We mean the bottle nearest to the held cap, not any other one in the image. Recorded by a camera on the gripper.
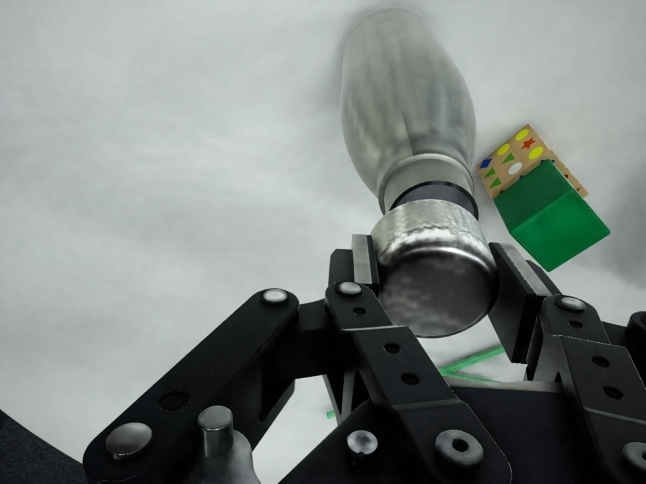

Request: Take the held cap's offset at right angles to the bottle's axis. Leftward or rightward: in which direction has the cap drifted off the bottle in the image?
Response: Leftward
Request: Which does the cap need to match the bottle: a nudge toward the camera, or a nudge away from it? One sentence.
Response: It needs a nudge toward the camera.
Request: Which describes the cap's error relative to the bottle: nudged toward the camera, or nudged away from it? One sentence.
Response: It's nudged away from the camera.
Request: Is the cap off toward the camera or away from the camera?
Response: away from the camera
